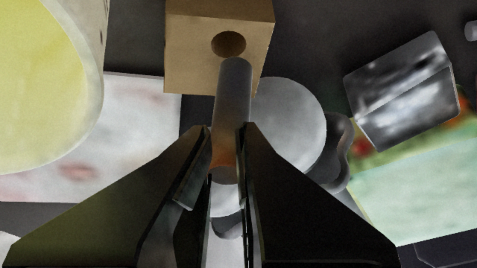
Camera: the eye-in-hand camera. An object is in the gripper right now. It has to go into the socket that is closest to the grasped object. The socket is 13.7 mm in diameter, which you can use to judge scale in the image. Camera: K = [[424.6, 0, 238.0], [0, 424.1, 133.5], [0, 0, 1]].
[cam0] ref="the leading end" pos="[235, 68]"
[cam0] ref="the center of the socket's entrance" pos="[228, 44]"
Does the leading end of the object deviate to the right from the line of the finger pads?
Yes
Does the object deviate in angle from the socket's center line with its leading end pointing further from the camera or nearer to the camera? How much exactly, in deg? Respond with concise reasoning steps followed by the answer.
If it were straight, the object would be seen about 45° from end-on
It's seen about 44° from end-on
Its rear end leans 45 - 44 = 1° nearer to the camera, so its leading end points further from the camera
So: Further, 1 degree
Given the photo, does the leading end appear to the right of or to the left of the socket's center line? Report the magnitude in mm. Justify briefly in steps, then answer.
Leading end at [235, 68], socket at [228, 44]
Gap along the axis ≈ 9.6 mm
Pushed straight in, it lands at [234, 51]
Its miss has a component of 5.5 px to the right
Scale that way ≈ 2.56 px/mm
Offset = 5.5 / 2.56 = 2.1 mm
So: Right, 2.1 mm
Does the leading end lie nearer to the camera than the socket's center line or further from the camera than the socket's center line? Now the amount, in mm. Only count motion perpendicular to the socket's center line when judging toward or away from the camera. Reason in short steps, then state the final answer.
Leading end at [235, 68], socket at [228, 44]
Gap along the axis ≈ 9.6 mm
Pushed straight in, it lands at [234, 51]
Its miss has a component of 6.6 px further from the camera
Scale that way ≈ 1.94 px/mm
Offset = 6.6 / 1.94 = 3.4 mm
So: Further, 3.4 mm
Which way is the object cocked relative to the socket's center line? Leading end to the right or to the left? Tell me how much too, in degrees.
Right, 7 degrees
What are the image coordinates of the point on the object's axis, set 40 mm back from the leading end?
[227, 155]
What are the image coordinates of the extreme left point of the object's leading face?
[219, 68]
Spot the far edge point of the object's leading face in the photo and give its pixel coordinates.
[236, 80]
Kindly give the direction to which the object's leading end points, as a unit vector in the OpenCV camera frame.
[0.07, -0.80, 0.60]
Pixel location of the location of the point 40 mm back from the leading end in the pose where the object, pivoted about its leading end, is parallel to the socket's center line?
[243, 155]
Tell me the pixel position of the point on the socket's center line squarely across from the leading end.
[229, 62]
